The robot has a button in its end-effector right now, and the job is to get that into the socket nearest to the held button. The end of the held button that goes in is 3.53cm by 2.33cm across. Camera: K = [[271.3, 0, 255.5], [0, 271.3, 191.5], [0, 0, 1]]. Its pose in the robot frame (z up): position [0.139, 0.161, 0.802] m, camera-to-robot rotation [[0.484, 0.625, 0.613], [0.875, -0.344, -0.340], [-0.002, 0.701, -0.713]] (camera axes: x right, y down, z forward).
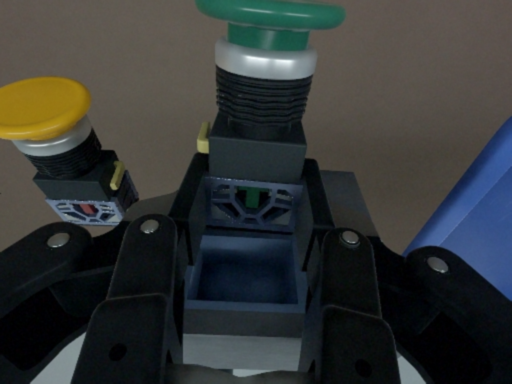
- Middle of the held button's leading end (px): (250, 214)
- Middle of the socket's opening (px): (244, 266)
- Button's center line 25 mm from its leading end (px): (255, 165)
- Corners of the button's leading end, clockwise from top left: (214, 195), (289, 202), (292, 236), (205, 229)
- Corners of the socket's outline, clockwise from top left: (199, 235), (291, 240), (298, 304), (186, 299)
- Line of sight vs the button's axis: 48°
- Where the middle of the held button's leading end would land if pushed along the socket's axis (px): (249, 227)
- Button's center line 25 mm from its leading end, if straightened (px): (254, 170)
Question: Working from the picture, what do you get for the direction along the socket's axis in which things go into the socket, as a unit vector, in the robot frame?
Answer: [0.84, -0.55, 0.00]
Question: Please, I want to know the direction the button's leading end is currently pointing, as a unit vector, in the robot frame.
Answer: [0.82, -0.55, 0.13]
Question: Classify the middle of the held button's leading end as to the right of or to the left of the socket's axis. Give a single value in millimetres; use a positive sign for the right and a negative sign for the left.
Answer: 0.5
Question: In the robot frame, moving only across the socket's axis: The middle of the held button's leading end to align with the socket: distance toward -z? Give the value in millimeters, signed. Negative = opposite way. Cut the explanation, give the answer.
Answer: -20.3
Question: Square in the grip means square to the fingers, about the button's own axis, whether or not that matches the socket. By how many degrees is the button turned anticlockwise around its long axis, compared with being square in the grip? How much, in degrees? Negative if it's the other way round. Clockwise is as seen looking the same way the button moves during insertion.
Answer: 0
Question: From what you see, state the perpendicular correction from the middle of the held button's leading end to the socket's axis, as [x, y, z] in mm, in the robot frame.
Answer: [-0.9, -1.3, 20.3]
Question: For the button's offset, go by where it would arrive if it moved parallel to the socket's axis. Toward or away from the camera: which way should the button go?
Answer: Toward the camera
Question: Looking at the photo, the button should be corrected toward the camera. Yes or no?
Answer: Yes
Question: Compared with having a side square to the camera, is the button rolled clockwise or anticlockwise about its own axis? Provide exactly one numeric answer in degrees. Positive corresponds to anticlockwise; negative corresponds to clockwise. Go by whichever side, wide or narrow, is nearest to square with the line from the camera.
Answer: 1
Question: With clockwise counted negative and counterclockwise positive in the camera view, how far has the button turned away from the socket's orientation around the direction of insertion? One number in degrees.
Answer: -2°
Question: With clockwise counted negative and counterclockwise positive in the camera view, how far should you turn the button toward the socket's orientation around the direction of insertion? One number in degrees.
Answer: +2°
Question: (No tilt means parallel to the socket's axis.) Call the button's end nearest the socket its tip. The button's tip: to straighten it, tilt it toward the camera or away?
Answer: Away, by 7°.
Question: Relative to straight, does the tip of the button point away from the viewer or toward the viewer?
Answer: toward
